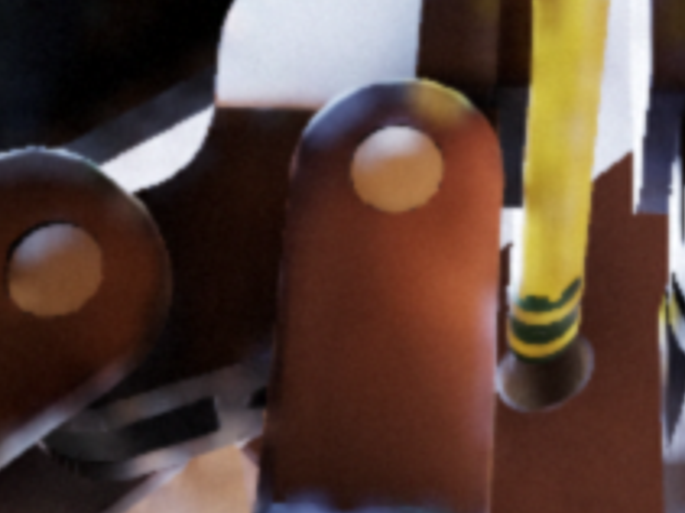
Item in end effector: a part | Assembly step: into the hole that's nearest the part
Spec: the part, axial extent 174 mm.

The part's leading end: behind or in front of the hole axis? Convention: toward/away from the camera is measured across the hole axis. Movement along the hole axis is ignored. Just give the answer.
in front
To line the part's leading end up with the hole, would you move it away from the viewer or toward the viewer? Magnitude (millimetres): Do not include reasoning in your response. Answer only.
away, 1.9 mm
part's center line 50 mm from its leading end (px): (566, 54)
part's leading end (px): (545, 340)
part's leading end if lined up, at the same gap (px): (548, 326)
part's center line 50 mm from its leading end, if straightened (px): (563, 34)
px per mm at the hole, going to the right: 9.1
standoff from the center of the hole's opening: 8.7 mm
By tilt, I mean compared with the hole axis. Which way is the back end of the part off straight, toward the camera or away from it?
Toward the camera, by 3°.
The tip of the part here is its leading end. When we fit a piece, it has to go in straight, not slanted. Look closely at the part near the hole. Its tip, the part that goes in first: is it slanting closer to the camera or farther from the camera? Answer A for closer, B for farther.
B
